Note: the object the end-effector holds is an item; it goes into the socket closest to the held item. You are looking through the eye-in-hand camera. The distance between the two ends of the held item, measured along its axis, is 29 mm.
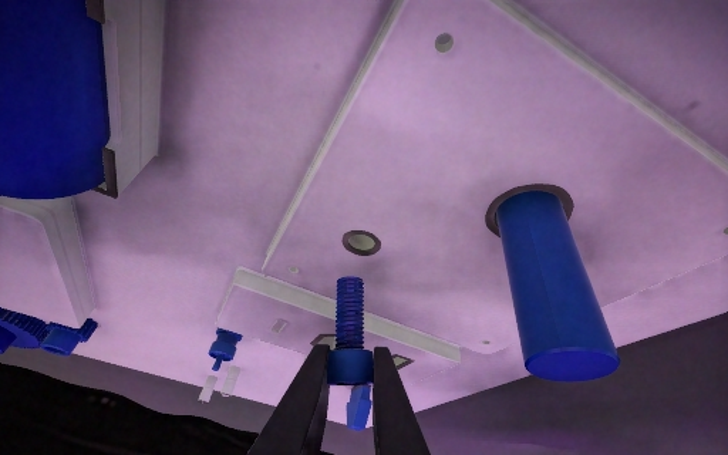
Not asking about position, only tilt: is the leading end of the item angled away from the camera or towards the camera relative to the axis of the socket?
Towards
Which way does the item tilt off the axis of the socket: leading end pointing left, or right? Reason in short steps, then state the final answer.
Leading end at (350, 280)
20 mm back along its center line: (351, 350)
If it were straight, that would be at (338, 344)
The difference has a component of 13.0 px right
At about 3.71 px/mm, that's 13.0 / 3.71 = 3.5 mm
Its rear end leans asin(3.5 / 20) = 10° that way, so its leading end points left
Answer: Left
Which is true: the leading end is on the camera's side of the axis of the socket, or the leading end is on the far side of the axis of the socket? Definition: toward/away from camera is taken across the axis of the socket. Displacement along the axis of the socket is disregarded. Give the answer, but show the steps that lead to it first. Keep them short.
Leading end at (350, 280), socket at (361, 243)
Gap along the axis ≈ 13.0 mm
Pushed straight in, it lands at (356, 247)
Its miss has a component of 5.0 px away from the camera
Scale that way ≈ 1.92 px/mm
Offset = 5.0 / 1.92 = 2.6 mm
Answer: Far side
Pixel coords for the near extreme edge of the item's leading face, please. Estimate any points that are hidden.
(351, 276)
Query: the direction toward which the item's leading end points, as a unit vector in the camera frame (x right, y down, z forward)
[-0.03, -0.89, 0.46]
